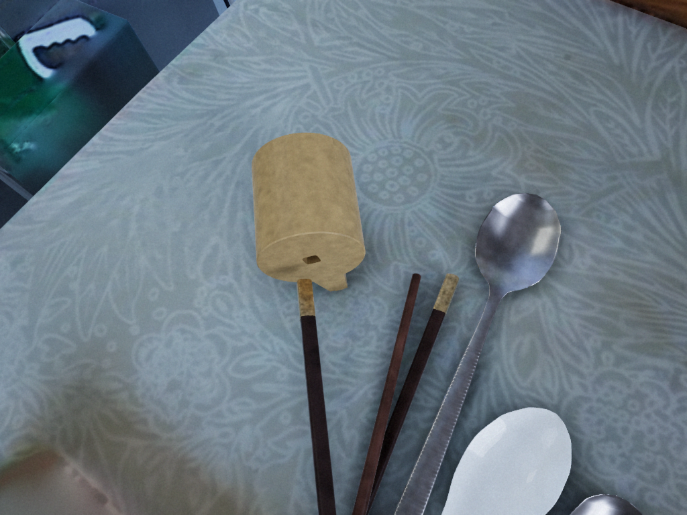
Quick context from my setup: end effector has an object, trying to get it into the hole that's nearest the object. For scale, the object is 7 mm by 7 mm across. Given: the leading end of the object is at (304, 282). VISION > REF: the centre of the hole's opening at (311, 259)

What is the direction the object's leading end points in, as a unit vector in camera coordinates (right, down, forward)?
[-0.13, -0.75, 0.65]

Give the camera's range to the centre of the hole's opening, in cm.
26.2 cm

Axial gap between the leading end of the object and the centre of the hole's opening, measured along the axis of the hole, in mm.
9.9 mm

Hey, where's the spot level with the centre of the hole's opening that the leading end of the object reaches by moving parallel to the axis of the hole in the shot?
(302, 263)

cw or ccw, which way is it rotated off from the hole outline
cw

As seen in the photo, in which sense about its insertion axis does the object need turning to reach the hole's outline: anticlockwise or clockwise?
anticlockwise

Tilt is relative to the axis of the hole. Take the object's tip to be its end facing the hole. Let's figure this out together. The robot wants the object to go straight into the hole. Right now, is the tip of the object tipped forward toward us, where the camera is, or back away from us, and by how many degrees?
Back away from us, 15 degrees.

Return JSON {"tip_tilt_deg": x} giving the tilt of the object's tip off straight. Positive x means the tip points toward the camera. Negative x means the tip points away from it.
{"tip_tilt_deg": -15}

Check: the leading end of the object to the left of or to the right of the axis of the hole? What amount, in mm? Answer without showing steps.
4.6 mm left

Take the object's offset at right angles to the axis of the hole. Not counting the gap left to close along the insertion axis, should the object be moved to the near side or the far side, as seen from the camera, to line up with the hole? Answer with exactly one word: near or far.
near

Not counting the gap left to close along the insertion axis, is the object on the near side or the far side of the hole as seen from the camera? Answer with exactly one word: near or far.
far

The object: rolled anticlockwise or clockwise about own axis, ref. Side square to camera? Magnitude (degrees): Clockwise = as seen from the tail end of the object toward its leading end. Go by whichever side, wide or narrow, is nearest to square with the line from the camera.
Can't tell exactly from this view: somewhere between 12 degrees clockwise and 21 degrees anticlockwise. A closer look or another angle would help.
